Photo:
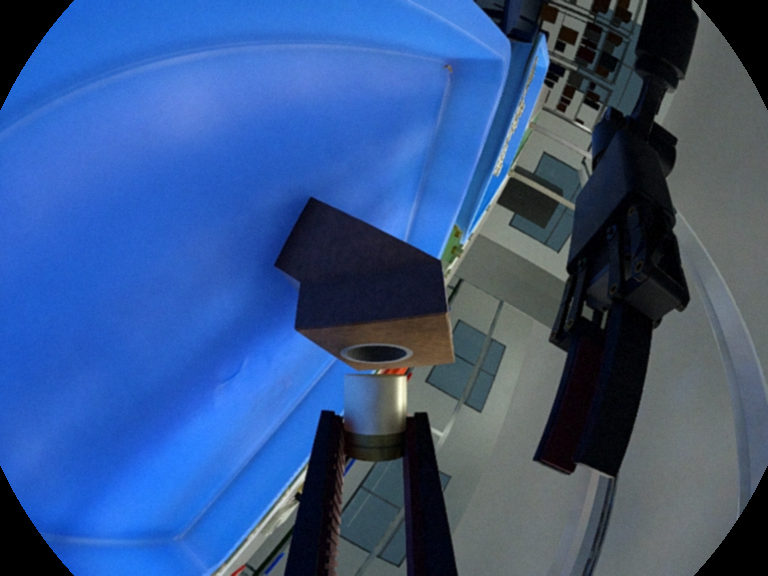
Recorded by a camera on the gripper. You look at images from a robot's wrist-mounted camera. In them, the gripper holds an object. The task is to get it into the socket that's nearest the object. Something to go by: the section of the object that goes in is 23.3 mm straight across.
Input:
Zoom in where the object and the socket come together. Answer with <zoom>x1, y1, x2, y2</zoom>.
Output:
<zoom>290, 300, 470, 480</zoom>
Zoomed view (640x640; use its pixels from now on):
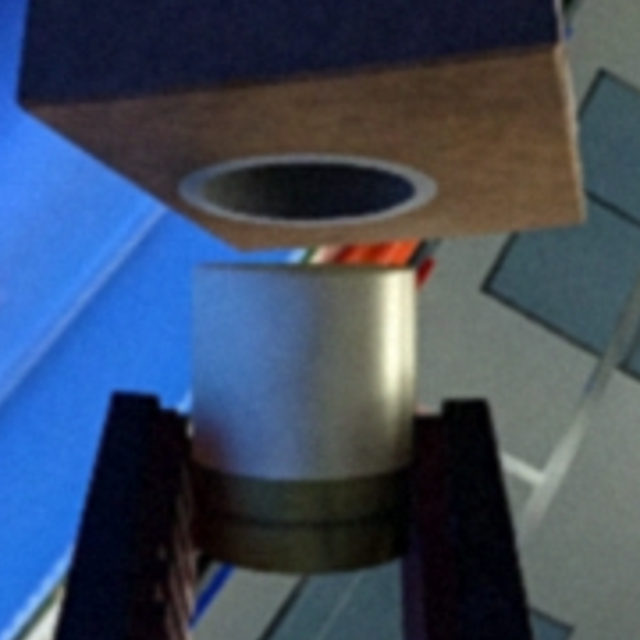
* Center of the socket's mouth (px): (307, 194)
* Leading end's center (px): (304, 266)
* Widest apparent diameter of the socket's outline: 215 px
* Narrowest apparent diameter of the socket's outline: 59 px
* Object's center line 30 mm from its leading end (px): (304, 541)
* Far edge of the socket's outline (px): (307, 220)
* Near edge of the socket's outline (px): (307, 161)
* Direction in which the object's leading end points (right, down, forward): [0.00, -0.96, 0.26]
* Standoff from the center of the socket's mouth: 9.5 mm
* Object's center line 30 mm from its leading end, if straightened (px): (305, 553)
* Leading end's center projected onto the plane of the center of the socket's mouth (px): (303, 179)

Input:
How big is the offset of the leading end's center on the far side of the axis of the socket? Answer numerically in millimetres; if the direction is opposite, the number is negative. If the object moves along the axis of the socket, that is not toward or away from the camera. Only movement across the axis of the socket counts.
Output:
-5.8

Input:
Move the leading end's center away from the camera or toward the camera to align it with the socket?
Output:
Away

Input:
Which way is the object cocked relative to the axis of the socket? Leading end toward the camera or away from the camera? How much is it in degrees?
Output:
Toward, 14 degrees

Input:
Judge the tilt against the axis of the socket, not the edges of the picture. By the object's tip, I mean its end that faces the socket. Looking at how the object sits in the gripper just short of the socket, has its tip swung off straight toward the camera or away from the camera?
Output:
Its tip has swung 14° toward the camera.

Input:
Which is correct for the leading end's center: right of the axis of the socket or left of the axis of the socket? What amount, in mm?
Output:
Left, 0.4 mm
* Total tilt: 14 degrees
